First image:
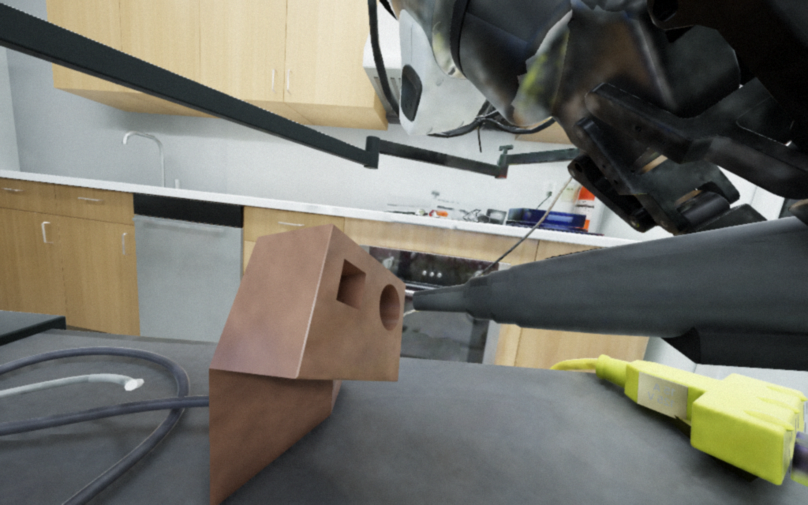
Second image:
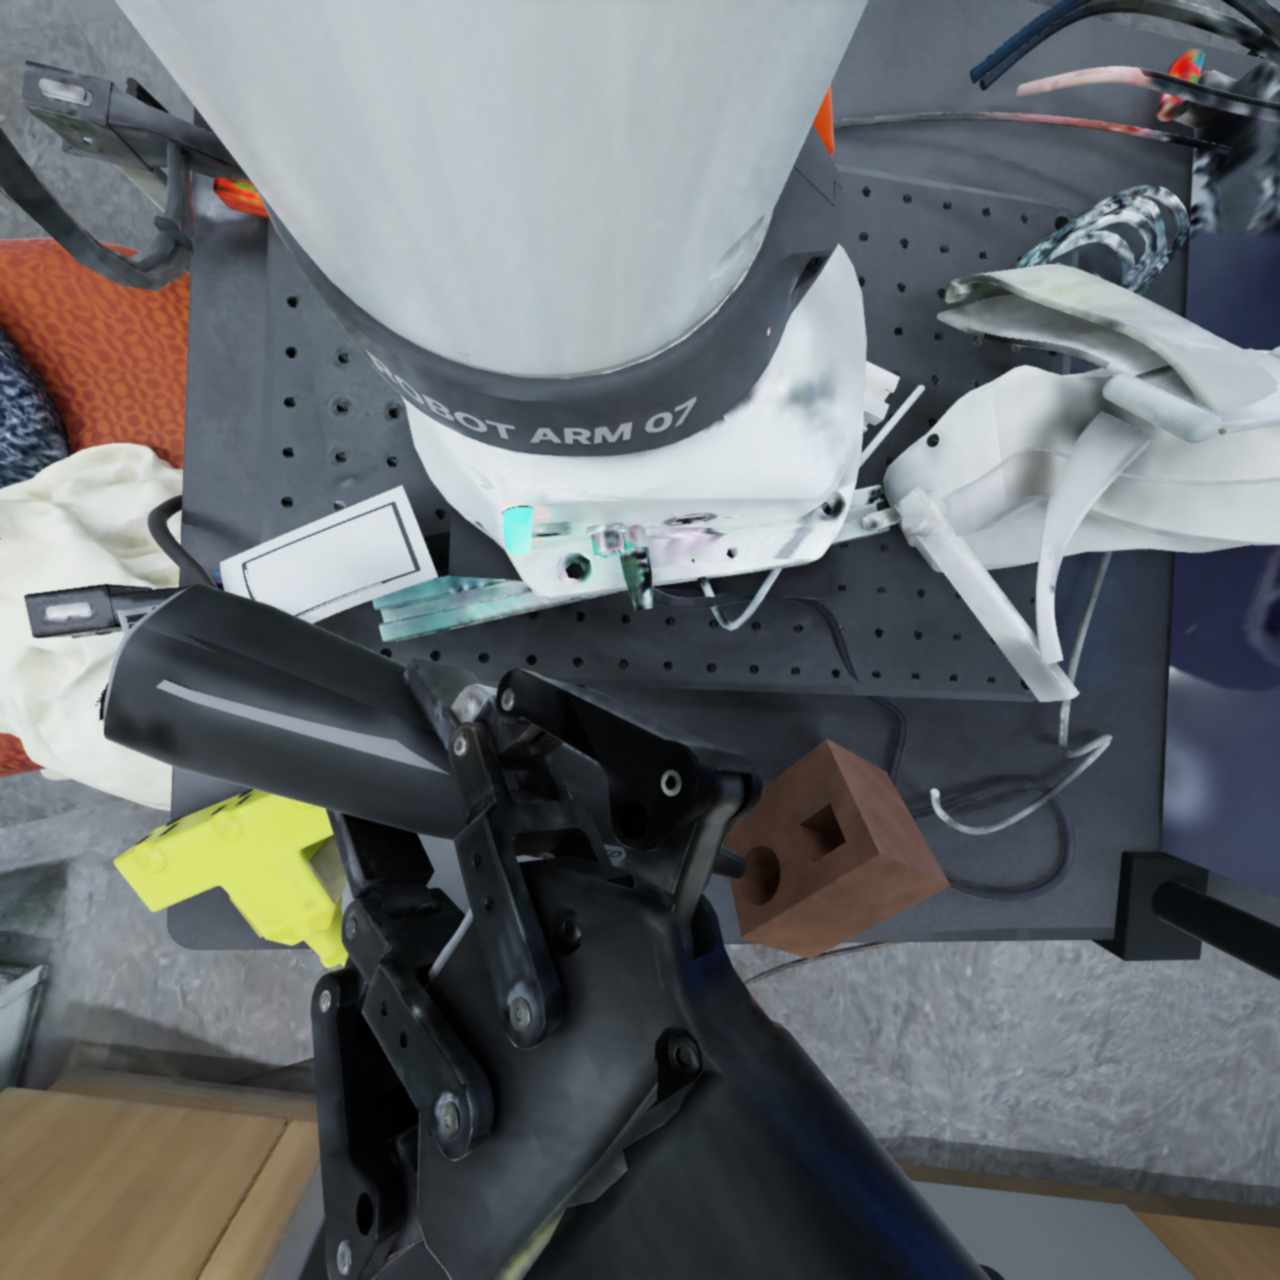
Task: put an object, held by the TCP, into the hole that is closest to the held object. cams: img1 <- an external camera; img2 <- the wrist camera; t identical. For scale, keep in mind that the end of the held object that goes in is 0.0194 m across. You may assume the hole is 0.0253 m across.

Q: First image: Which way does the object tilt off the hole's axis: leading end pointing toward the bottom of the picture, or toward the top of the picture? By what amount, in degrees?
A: 1° down
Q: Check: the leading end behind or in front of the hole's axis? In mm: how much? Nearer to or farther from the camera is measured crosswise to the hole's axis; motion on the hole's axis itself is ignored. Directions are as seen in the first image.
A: 2 mm in front
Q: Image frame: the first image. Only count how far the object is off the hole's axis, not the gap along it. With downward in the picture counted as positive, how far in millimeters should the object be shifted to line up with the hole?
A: +3 mm
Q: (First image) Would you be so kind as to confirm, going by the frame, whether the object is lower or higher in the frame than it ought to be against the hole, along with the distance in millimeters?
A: Higher, 3 mm
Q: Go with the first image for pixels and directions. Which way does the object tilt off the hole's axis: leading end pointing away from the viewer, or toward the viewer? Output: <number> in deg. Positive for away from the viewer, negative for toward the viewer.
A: -1
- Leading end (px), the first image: (415, 301)
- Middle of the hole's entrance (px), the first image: (390, 307)
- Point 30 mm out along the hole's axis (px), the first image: (443, 306)
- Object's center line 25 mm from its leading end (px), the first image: (463, 298)
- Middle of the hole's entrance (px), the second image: (759, 874)
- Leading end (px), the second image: (737, 866)
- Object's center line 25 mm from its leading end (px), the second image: (693, 851)
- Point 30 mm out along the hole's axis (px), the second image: (708, 855)
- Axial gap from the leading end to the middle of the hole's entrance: 16 mm
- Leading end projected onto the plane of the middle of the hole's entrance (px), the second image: (764, 876)
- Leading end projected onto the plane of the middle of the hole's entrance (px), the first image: (388, 301)
